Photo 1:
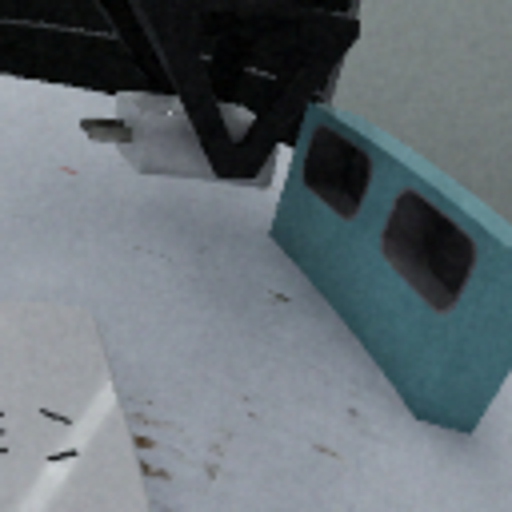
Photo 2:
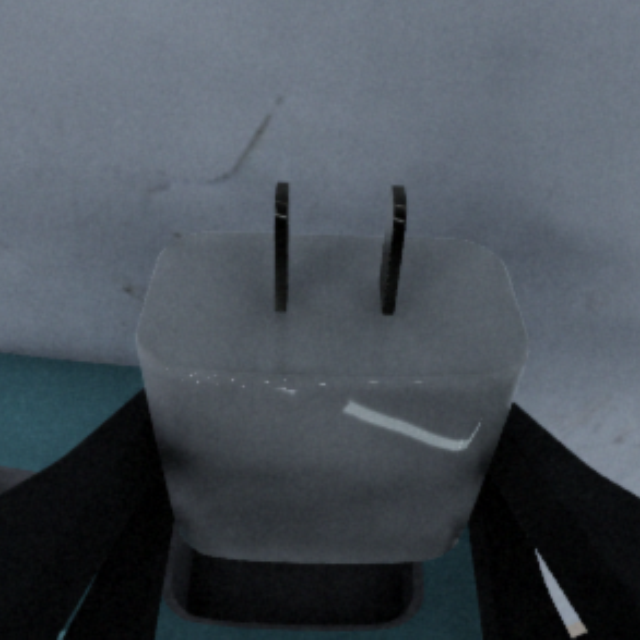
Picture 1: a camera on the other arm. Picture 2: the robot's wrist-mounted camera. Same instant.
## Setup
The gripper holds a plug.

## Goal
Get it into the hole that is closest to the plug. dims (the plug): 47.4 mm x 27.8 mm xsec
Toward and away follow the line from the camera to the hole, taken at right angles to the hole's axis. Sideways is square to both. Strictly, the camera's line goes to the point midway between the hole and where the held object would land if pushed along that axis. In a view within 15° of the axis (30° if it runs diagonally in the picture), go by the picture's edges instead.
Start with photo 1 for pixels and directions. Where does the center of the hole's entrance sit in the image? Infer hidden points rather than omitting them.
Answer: (334,170)
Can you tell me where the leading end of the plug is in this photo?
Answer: (256,146)
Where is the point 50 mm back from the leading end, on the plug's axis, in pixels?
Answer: (123,130)
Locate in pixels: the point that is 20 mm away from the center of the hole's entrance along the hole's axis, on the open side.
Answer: (287,157)
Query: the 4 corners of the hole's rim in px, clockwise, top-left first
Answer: (317,121), (374,161), (351,224), (299,179)
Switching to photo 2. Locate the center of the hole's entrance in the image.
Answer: (293,560)
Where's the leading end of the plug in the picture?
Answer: (320,498)
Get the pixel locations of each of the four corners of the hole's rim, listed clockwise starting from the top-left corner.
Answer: (184,494), (408,500), (416,624), (166,615)
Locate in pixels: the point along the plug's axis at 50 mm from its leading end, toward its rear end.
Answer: (334,289)
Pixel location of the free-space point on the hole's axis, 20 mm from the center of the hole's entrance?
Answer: (290,523)
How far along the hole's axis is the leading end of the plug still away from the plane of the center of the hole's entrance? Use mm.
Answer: 30.8 mm
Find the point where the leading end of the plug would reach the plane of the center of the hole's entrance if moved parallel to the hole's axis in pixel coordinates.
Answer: (319,560)
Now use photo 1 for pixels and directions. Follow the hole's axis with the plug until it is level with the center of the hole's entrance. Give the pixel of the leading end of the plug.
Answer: (328,166)
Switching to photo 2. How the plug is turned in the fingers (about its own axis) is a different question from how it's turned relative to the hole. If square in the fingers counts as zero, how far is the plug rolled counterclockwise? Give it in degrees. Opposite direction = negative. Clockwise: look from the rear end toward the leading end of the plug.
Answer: 0.3
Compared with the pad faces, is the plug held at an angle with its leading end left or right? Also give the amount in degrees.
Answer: left, 0.5°
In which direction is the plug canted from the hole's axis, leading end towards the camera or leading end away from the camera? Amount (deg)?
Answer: towards, 4.5°
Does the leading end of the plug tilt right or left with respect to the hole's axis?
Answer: left
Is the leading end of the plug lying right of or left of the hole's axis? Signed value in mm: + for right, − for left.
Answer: 5.4
